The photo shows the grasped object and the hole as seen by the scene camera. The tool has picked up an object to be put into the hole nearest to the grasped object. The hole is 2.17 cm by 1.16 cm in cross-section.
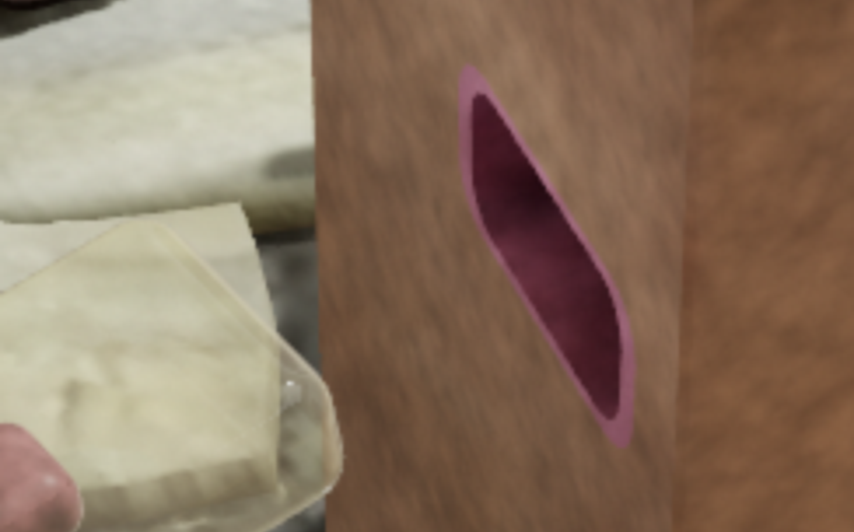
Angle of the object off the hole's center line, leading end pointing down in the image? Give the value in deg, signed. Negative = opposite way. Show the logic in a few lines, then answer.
Leading end at (260, 336)
10 mm back along its center line: (114, 424)
If it were straight, that would be at (95, 385)
The difference has a component of 42.6 px down in the image
At about 17.6 px/mm, that's 42.6 / 17.6 = 2.4 mm
Its tail end leans asin(2.4 / 10) = 14° that way, so its leading end points up in the image
Answer: -14

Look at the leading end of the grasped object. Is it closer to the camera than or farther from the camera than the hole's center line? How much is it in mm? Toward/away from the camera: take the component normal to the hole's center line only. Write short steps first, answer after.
Leading end at (260, 336), hole at (544, 255)
Gap along the axis ≈ 18.6 mm
Pushed straight in, it lands at (556, 248)
Its miss has a component of 13.4 px closer to the camera
Scale that way ≈ 5.02 px/mm
Offset = 13.4 / 5.02 = 2.7 mm
Answer: closer, 2.7 mm

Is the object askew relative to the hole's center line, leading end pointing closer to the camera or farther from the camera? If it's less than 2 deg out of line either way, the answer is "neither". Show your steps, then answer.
If it were straight, the object would be seen about 76° from end-on
It's seen about 75° from end-on
Its tail end leans 76 - 75 = 1° closer to the camera, so its leading end points farther from the camera
Answer: neither

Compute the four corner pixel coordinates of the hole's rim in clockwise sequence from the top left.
(471, 69), (622, 307), (618, 443), (471, 207)

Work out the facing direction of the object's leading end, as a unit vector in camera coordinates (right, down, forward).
[0.76, -0.52, 0.39]

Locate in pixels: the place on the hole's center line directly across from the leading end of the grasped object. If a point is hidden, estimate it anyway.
(250, 343)
